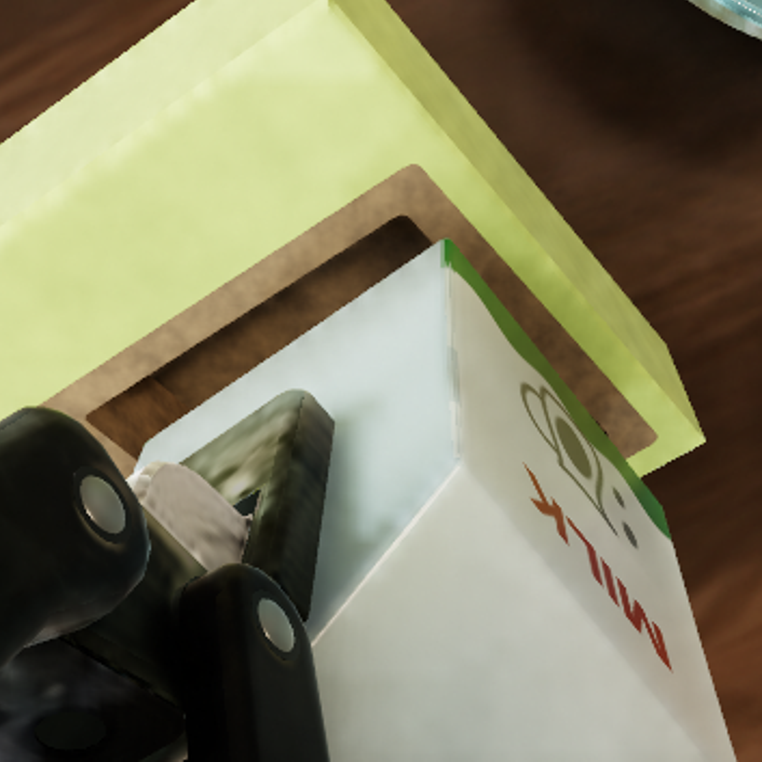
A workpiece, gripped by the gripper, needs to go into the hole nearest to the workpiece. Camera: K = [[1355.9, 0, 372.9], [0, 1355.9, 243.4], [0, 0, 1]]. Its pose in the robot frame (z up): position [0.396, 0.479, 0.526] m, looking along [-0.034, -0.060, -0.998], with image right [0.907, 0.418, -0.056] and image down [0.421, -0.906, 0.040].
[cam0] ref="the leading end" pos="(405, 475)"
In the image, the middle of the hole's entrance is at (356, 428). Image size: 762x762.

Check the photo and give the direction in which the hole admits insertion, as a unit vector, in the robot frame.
[-0.37, 0.45, -0.81]

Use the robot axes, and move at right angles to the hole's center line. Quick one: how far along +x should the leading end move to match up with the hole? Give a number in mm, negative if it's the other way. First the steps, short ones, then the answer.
Move right ≈ -5.8 mm, along [0.84, 0.54, -0.08]
Move farther from the camera ≈ 0.2 mm, along [0.41, -0.71, -0.58]
x: -5.8 × 0.84 + 0.2 × 0.41 = -4.8 mm
Answer: -4.8

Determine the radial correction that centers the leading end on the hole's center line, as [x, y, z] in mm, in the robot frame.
[-4.8, -3.2, 0.4]

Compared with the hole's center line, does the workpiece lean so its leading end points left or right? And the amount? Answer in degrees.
Right, 5°

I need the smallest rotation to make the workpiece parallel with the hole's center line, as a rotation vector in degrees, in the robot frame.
[11, 13, 2]

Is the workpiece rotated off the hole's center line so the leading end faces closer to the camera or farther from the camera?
Farther

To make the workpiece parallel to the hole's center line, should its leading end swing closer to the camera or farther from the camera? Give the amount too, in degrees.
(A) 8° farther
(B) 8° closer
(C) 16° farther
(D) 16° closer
D

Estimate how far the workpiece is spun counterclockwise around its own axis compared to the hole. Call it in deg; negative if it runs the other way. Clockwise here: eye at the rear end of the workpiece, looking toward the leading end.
+1

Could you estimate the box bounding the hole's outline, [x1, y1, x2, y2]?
[82, 209, 613, 602]

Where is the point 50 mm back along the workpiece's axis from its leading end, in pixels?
(404, 737)

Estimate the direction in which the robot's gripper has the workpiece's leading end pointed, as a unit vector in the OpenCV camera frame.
[0.02, -0.37, 0.93]

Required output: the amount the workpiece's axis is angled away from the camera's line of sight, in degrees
31°

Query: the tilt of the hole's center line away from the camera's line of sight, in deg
45°

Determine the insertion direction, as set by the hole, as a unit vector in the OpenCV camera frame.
[-0.10, -0.60, 0.80]

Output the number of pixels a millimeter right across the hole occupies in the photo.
7.1

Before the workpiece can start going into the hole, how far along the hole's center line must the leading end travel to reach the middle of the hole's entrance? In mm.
10.2 mm

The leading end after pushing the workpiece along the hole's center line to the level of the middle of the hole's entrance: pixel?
(396, 422)
